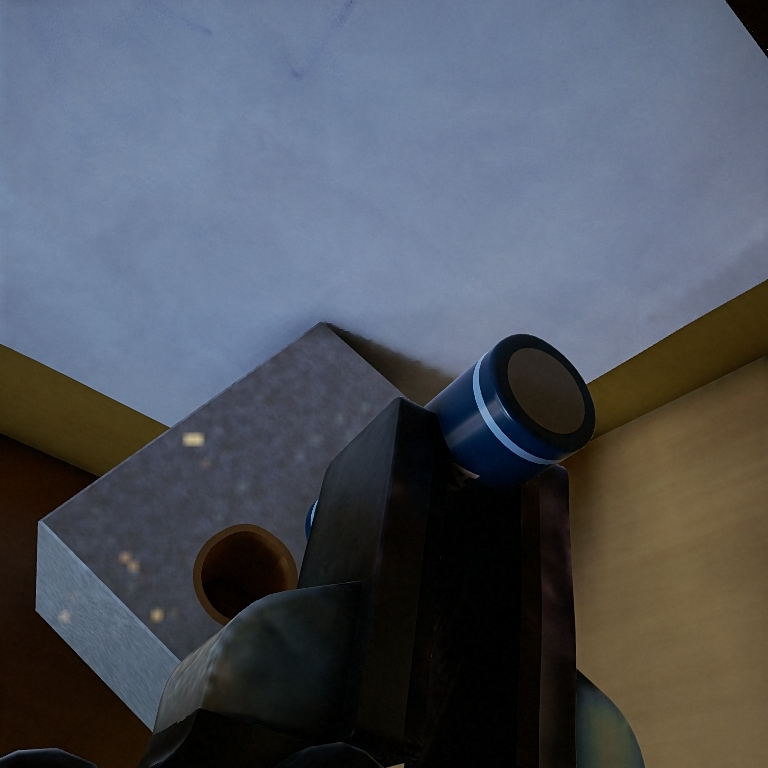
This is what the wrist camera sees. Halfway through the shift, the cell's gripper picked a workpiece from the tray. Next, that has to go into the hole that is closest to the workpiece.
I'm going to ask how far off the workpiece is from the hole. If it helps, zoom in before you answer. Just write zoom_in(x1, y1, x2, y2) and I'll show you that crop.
zoom_in(170, 298, 640, 768)
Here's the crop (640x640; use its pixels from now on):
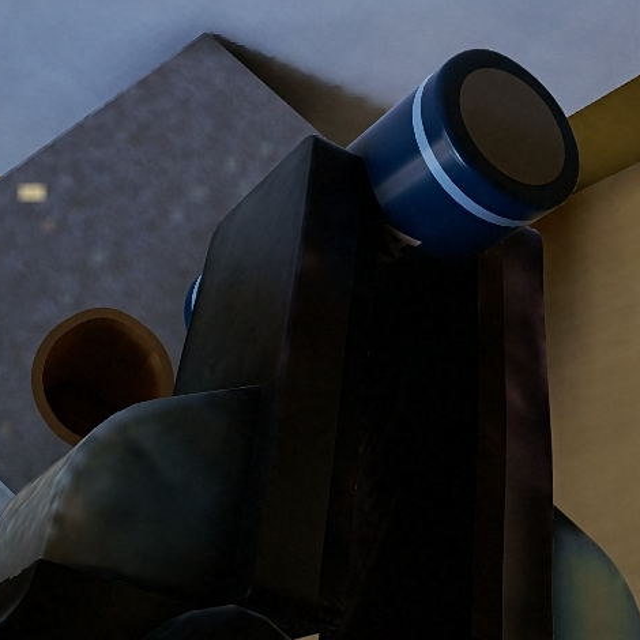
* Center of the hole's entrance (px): (105, 377)
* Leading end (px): (235, 323)
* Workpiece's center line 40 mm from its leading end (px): (447, 162)
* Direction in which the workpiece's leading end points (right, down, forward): [-0.49, 0.49, 0.72]
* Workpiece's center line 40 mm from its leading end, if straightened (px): (389, 129)
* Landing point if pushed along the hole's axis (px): (160, 418)
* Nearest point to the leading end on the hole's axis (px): (168, 274)
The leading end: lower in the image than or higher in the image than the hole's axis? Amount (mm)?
Lower, 4.6 mm
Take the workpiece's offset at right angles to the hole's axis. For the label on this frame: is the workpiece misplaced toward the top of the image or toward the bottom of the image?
Bottom
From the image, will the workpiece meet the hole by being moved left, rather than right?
Yes
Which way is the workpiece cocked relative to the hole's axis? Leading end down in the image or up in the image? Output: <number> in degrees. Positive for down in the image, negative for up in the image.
-2
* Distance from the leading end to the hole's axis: 9.5 mm
